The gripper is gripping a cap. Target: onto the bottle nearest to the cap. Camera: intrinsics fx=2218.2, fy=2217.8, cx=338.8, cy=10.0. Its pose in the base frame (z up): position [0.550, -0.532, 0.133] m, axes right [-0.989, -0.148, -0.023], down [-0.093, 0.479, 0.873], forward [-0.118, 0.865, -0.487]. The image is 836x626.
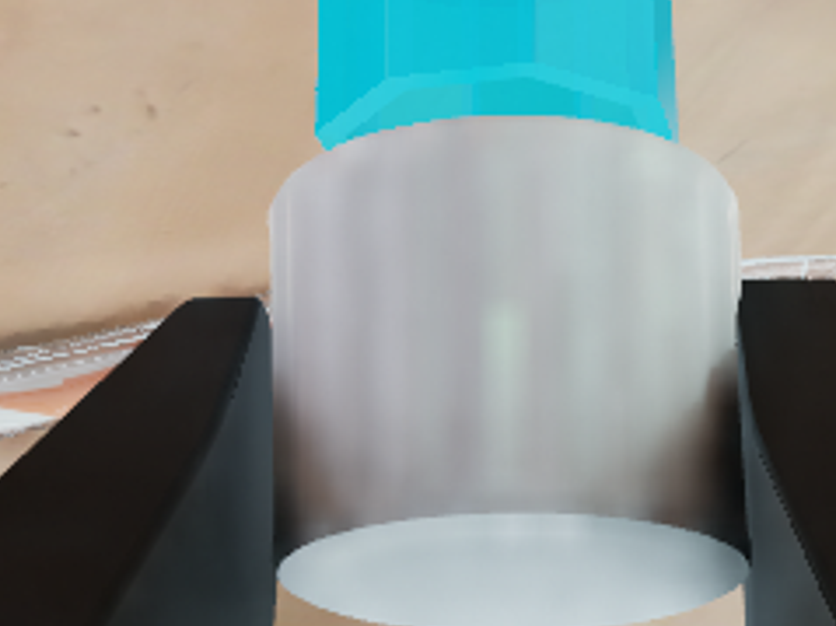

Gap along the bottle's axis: 2 mm
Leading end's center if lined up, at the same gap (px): (498, 191)

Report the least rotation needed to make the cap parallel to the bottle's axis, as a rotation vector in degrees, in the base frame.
[1, 1, 0]

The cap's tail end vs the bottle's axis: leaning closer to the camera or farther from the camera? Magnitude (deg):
1° farther

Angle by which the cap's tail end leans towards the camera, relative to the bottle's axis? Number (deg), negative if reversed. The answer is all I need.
-1
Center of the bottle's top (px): (497, 147)
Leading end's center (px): (501, 212)
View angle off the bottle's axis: 64°

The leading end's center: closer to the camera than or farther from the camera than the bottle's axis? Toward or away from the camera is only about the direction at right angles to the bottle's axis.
Farther

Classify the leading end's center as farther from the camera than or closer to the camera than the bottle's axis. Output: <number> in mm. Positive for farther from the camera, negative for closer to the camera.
+2

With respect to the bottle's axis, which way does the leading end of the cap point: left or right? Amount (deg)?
1° left

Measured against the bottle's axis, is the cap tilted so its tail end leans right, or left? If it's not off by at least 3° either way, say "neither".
neither
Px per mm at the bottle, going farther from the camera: 8.8
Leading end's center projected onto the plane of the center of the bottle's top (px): (500, 168)

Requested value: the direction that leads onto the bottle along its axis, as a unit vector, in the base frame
[0.00, 0.00, -1.00]
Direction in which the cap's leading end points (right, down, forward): [0.01, -0.88, 0.47]

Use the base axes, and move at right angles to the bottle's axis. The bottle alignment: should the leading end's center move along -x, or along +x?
+x
